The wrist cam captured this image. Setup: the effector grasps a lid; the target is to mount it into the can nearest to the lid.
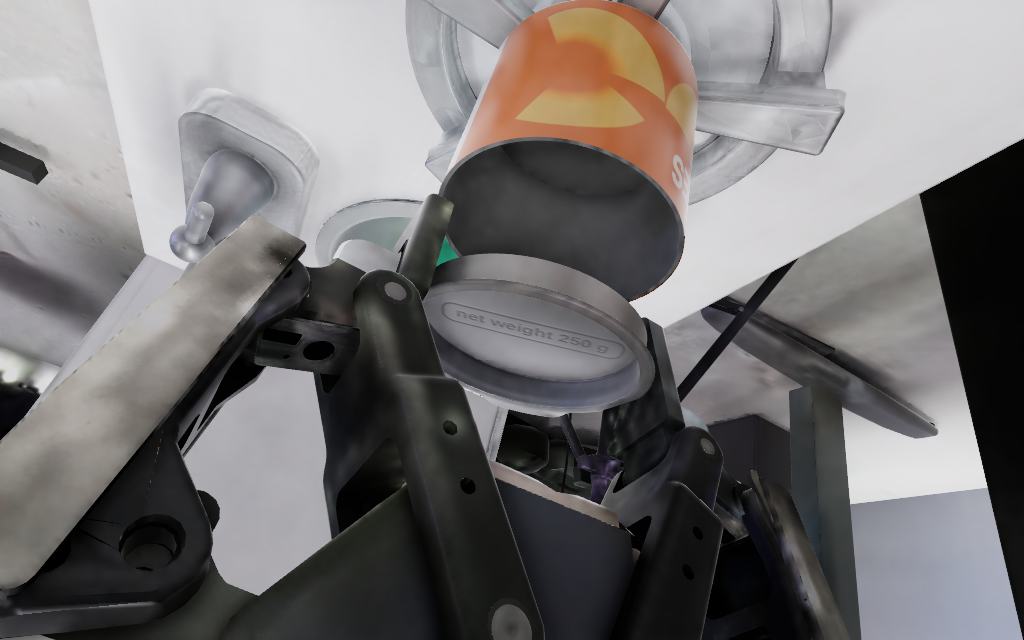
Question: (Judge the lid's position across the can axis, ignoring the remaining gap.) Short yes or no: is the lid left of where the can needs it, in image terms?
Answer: Yes
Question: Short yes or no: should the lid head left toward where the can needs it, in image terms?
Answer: No
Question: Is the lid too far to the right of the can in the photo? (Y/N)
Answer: N
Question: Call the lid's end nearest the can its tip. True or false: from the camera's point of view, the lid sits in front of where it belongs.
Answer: False
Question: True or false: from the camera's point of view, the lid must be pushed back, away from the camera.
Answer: False
